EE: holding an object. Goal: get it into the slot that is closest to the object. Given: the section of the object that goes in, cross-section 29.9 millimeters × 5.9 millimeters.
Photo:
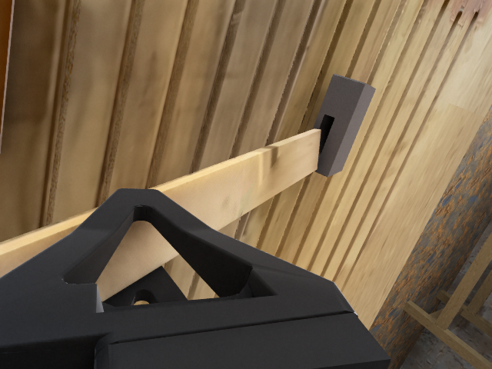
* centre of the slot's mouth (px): [321, 136]
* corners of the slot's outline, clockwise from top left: [324, 114], [335, 117], [318, 159], [309, 155]
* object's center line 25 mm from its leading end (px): [301, 156]
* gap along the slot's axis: 3.9 mm
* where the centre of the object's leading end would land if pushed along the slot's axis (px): [317, 149]
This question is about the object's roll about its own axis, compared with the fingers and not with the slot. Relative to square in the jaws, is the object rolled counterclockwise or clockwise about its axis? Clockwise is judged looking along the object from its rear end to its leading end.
counterclockwise
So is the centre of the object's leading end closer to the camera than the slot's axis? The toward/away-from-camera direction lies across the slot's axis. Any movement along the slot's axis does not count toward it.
no
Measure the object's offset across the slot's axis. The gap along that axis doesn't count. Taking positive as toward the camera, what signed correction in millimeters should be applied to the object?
+4.5 mm
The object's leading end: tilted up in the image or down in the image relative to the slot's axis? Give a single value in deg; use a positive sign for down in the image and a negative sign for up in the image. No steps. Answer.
-6.8
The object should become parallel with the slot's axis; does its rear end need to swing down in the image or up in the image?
up
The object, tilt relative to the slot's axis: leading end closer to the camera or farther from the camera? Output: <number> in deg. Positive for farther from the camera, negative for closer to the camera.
-5.7
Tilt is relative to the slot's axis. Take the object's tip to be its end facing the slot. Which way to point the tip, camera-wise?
Away from the camera.
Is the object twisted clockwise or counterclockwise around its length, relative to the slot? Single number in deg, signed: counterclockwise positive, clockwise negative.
+13.7
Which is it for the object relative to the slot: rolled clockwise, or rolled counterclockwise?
counterclockwise
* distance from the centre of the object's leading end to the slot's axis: 9.5 mm
